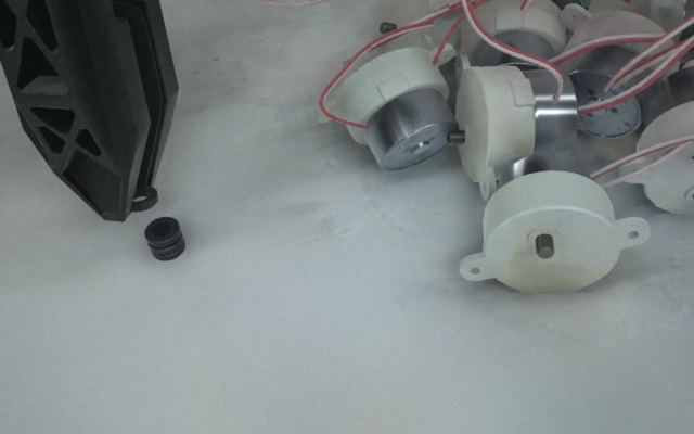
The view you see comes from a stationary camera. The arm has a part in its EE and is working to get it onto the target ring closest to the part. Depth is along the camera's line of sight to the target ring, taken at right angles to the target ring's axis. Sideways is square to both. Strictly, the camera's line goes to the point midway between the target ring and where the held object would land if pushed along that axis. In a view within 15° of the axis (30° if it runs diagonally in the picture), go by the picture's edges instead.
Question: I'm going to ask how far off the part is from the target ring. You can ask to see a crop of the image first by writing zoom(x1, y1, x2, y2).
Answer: zoom(110, 170, 220, 280)
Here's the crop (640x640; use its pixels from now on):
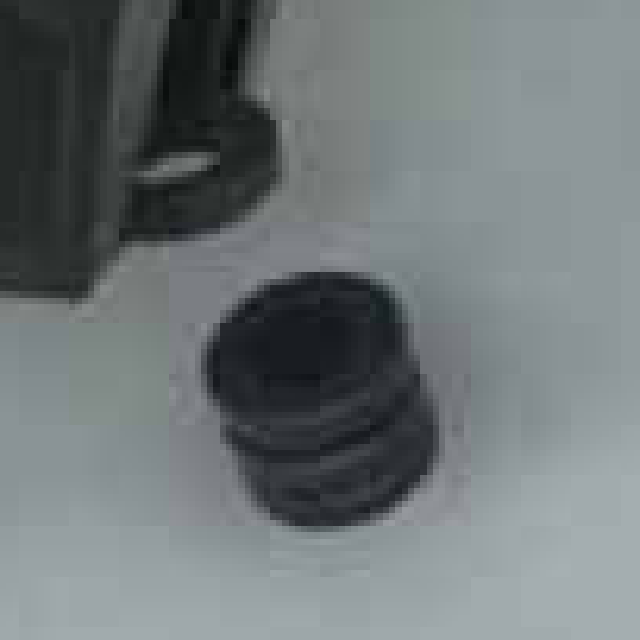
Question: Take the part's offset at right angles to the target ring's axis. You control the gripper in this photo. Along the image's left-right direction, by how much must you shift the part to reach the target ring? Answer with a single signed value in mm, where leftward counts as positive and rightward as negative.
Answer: -2.4 mm
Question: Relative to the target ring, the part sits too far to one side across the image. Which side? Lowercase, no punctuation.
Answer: left
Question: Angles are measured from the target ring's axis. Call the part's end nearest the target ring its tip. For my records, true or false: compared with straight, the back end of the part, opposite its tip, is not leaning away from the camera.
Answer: False
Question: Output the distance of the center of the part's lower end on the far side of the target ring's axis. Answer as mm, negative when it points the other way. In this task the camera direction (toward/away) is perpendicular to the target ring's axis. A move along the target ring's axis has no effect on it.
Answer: 2.3
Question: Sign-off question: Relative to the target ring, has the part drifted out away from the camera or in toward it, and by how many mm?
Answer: Out away from the camera, 2.3 mm
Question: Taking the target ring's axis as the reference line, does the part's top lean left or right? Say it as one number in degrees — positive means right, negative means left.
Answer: 6
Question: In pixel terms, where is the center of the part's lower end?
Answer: (180,185)
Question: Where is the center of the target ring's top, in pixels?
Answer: (302,342)
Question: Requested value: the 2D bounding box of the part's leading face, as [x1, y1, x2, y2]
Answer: [73, 125, 287, 247]
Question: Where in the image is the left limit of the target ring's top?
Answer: (203,382)
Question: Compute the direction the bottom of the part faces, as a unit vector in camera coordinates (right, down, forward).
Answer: [0.08, 0.81, 0.58]
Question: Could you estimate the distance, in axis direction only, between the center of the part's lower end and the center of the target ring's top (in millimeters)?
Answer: 9.6 mm
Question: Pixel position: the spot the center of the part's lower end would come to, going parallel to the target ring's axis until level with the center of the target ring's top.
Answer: (240,330)
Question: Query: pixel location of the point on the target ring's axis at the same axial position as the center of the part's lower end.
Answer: (245,197)
